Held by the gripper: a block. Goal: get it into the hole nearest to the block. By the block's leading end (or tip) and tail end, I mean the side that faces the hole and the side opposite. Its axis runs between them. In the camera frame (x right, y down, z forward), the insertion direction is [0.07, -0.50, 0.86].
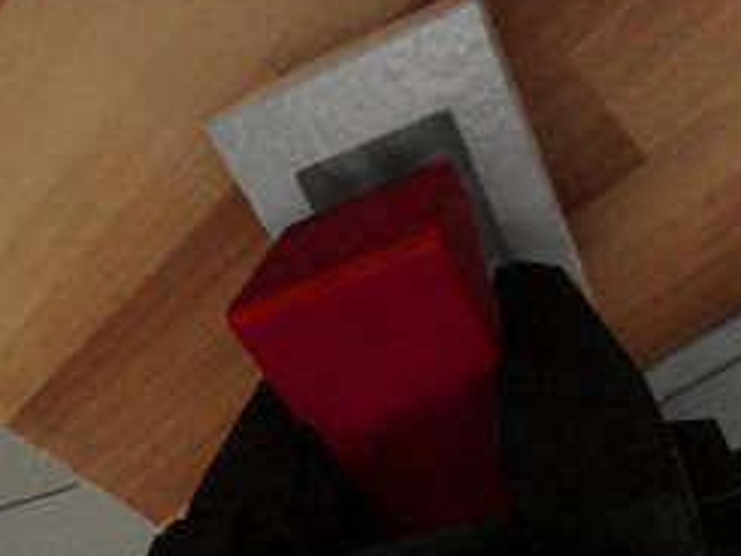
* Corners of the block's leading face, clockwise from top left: (285, 224), (449, 152), (574, 425), (435, 466)
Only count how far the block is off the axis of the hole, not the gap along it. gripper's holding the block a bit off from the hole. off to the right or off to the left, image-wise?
to the right
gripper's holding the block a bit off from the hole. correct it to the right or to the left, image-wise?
to the left
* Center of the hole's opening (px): (436, 281)
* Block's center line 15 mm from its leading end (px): (436, 384)
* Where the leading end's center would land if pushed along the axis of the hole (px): (445, 293)
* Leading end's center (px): (441, 332)
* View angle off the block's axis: 33°
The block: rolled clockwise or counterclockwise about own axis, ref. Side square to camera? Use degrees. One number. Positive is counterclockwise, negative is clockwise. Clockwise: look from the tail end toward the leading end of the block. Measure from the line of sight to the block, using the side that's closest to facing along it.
29
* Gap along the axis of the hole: 14.1 mm
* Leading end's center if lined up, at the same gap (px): (431, 319)
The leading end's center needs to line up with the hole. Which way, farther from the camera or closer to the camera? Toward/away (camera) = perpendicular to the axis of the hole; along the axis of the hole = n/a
Closer
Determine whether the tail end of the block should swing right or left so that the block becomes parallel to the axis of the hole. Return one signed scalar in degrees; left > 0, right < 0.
1
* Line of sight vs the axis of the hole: 29°
